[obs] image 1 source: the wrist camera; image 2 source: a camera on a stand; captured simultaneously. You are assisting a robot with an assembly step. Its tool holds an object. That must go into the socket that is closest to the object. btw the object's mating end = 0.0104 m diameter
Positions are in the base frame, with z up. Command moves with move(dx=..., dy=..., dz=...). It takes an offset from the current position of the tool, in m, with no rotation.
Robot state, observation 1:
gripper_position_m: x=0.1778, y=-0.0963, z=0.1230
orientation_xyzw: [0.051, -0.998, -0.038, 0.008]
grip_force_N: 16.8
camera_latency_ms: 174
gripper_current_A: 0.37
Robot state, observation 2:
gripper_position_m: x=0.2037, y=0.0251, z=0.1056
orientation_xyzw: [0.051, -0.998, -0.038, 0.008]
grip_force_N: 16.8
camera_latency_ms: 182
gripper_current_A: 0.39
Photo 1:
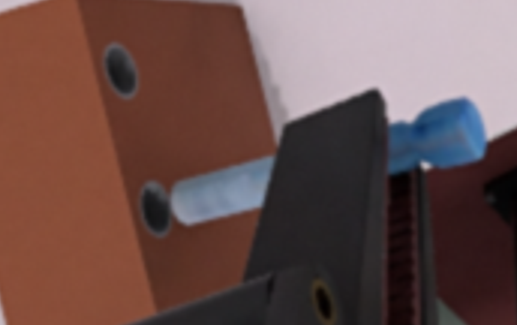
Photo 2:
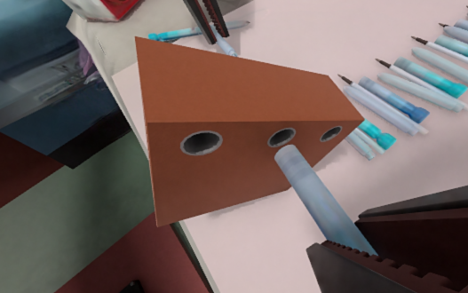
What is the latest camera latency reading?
182 ms
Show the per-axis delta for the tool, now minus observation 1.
x=0.0259, y=0.1214, z=-0.0174
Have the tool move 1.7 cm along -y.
move(dx=0.0000, dy=-0.0170, dz=0.0000)
